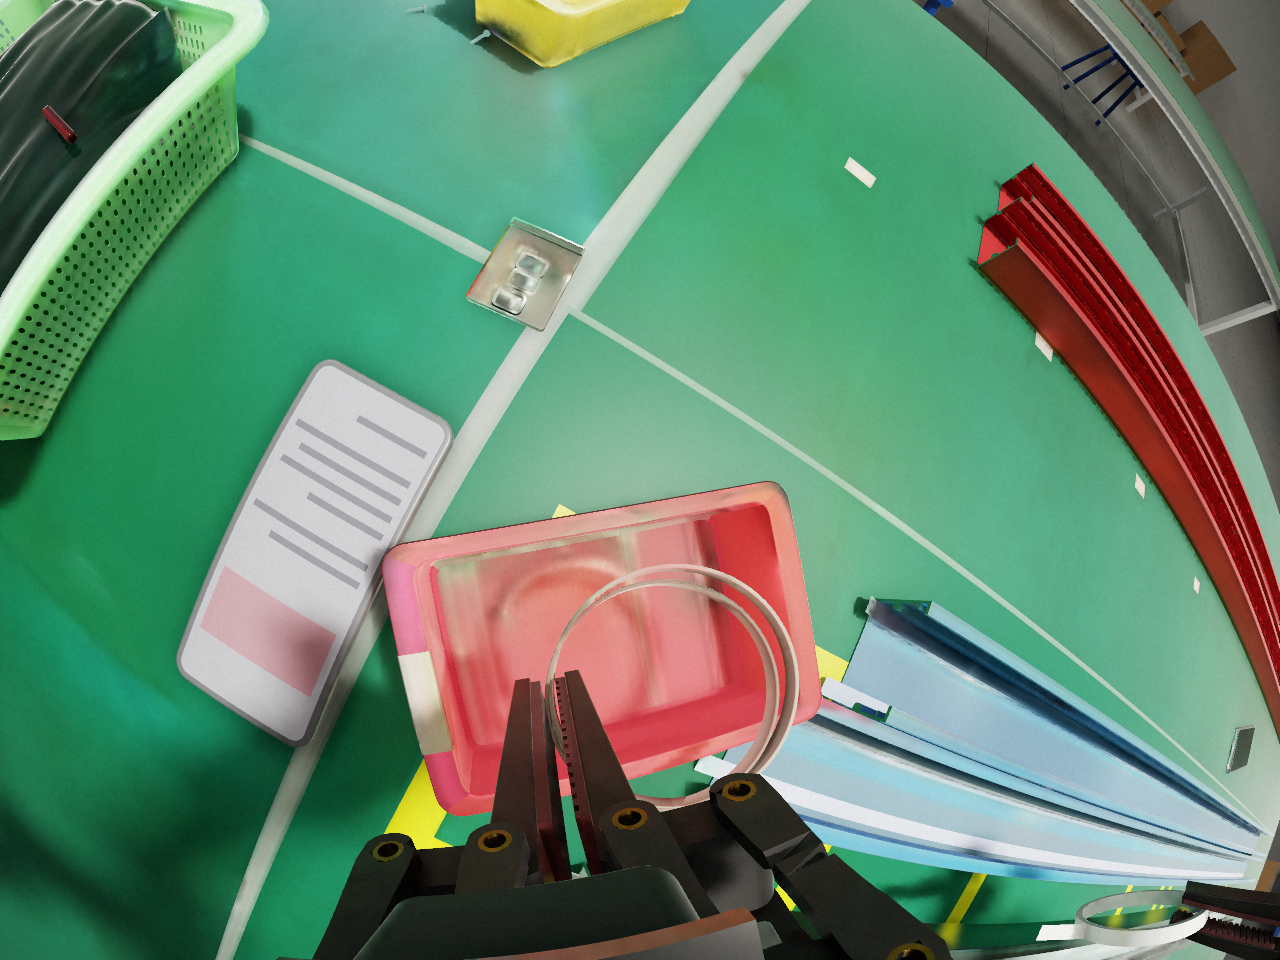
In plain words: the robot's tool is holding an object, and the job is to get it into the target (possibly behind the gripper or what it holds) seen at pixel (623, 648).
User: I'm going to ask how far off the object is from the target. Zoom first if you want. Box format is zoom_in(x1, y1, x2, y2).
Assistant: zoom_in(400, 170, 1190, 960)
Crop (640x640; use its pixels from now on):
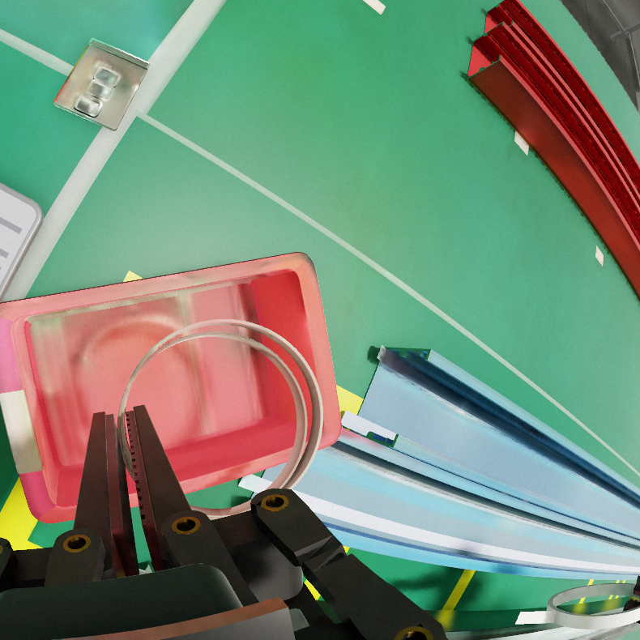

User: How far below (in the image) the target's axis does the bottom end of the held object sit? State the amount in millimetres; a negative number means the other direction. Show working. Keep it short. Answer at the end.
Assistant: Leading end at [214, 422], target at [181, 387]
Gap along the axis ≈ 15.7 mm
Pushed straight in, it lands at [202, 415]
Its miss has a component of 28.3 px toward the bottom of the picture
Scale that way ≈ 2.27 px/mm
Offset = 28.3 / 2.27 = 12.5 mm
So: 12.5

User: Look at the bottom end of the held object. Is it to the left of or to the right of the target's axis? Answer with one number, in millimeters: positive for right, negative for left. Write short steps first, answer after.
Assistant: Leading end at [214, 422], target at [181, 387]
Gap along the axis ≈ 15.7 mm
Pushed straight in, it lands at [202, 415]
Its miss has a component of 21.7 px right
Scale that way ≈ 2.27 px/mm
Offset = 21.7 / 2.27 = 9.6 mm
So: 9.6

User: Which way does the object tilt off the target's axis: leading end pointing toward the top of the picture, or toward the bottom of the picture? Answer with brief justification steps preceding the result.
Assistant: Leading end at [214, 422]
10 mm back along its center line: [218, 425]
If it were straight, that would be at [222, 428]
The difference has a component of 2.8 px toward the top of the picture
At about 2.52 px/mm, that's 2.8 / 2.52 = 1.1 mm
Its rear end leans asin(1.1 / 10) = 6° that way, so its leading end points toward the bottom of the picture
So: down

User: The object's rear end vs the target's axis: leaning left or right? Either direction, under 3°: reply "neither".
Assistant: left

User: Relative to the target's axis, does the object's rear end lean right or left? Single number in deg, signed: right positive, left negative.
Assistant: -9
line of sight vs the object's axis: 11°
